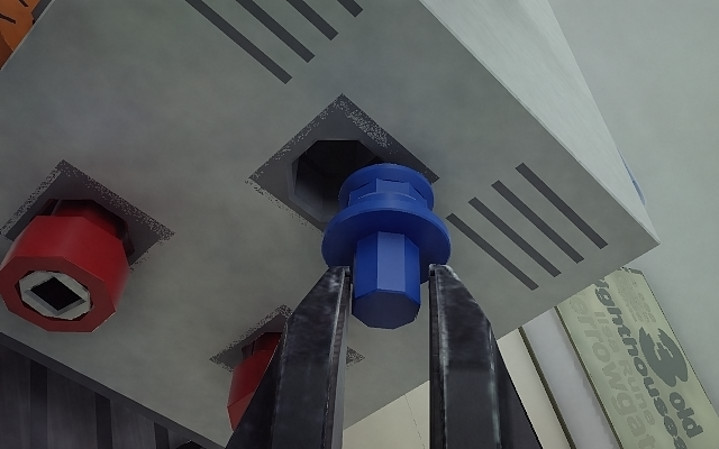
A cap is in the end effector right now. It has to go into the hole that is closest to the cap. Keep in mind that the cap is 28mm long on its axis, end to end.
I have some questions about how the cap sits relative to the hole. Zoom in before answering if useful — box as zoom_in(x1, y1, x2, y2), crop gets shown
zoom_in(180, 79, 550, 449)
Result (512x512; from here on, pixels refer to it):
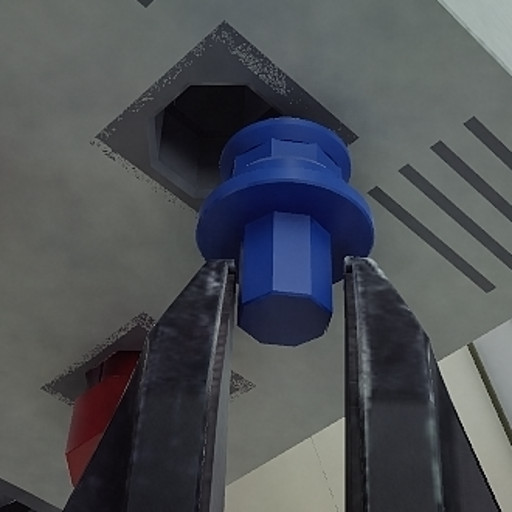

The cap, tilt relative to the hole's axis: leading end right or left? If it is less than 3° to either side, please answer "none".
none

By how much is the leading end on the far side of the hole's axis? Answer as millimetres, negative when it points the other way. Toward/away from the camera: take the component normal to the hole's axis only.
-2.3

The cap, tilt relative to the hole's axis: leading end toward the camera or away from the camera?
toward

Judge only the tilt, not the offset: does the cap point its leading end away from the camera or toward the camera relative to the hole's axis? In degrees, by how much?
toward, 8°

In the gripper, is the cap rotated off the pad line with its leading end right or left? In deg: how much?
left, 1°
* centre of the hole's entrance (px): [219, 141]
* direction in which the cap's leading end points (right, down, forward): [0.03, -0.74, 0.67]
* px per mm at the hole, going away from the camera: 5.6
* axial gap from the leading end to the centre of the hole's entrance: 6.1 mm
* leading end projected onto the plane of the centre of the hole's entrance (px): [284, 129]
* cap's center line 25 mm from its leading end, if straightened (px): [288, 281]
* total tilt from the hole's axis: 8°
